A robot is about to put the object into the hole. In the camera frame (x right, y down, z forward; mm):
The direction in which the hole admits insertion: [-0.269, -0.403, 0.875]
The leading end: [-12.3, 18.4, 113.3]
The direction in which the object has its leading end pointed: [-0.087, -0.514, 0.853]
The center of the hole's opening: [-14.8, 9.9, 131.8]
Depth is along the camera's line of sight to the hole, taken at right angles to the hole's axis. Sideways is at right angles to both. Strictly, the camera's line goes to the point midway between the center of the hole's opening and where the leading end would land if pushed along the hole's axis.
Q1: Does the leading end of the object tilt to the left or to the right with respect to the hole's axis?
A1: right
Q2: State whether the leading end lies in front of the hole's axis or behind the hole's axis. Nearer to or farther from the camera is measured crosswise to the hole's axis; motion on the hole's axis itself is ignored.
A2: in front
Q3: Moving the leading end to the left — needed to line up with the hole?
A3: no
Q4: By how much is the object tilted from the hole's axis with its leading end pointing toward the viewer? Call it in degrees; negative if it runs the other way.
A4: 4
